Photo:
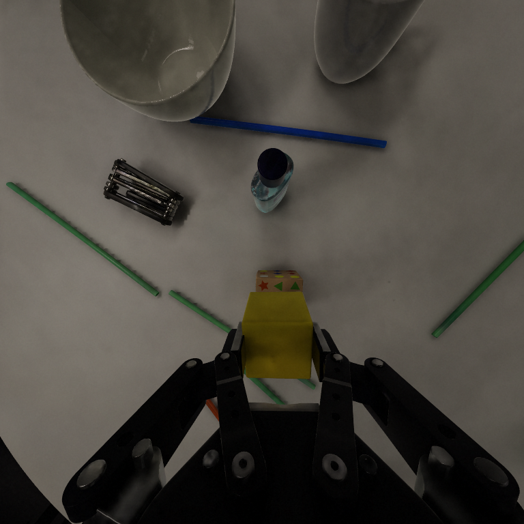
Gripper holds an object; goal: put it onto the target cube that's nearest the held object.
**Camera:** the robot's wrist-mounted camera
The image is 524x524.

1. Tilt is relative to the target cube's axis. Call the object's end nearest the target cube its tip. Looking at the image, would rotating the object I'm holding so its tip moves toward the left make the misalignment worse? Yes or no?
No
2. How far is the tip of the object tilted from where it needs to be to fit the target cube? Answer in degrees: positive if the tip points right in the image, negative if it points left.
+2°
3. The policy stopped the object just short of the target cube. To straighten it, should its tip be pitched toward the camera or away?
Its tip should be pitched away from the camera.
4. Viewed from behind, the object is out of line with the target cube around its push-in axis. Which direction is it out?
Counterclockwise
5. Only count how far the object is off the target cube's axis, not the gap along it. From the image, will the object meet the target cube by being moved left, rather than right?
No
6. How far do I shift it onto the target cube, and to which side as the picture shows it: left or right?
4.0 mm to the right
